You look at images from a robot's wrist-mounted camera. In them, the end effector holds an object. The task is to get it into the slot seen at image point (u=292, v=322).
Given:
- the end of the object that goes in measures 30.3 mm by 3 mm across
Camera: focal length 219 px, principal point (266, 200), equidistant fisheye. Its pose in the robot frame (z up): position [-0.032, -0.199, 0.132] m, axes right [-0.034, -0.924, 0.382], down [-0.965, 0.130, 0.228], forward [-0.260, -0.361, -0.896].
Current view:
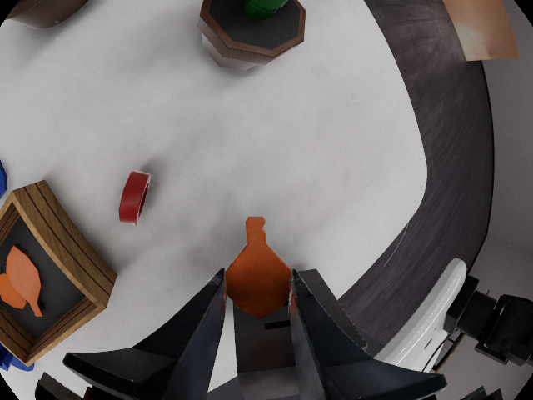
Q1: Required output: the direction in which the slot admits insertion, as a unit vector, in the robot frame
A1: [-1.00, 0.00, 0.00]

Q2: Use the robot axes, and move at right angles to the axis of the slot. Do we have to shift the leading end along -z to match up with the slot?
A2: no

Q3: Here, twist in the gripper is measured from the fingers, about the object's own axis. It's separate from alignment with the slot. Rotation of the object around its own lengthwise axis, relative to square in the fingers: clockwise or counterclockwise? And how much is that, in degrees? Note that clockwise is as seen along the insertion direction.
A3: counterclockwise, 1.9 degrees

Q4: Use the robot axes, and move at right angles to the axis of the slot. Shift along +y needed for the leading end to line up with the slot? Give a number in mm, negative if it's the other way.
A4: -17

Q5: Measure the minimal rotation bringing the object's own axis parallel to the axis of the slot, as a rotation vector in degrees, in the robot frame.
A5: [0, 1, 0]

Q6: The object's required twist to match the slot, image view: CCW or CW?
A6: CCW

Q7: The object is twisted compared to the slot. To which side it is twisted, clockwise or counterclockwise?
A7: Clockwise

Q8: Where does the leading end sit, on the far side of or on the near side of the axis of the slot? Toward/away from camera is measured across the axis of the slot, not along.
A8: near side

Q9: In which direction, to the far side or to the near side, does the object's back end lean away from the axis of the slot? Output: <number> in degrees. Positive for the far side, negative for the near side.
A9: -0.6

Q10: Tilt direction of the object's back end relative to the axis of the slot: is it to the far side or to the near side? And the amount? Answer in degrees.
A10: near side, 0.6 degrees

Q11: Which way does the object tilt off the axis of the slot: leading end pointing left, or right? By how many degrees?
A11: left, 0.5 degrees

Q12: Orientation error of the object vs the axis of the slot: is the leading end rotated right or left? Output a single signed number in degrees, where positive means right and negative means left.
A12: -0.5

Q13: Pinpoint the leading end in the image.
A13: (260, 317)

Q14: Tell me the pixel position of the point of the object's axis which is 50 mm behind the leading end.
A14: (255, 234)

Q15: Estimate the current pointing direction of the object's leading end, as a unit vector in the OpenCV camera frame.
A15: [0.03, 0.96, 0.27]

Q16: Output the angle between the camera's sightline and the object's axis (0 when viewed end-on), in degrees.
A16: 43.5 degrees

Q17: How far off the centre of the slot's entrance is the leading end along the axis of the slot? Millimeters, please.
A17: 7 mm

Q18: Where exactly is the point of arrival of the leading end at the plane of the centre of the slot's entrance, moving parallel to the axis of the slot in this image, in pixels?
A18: (261, 325)

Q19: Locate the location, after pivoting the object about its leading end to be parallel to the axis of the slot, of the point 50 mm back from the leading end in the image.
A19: (254, 233)

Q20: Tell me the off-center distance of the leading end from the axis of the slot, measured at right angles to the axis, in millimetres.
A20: 18 mm
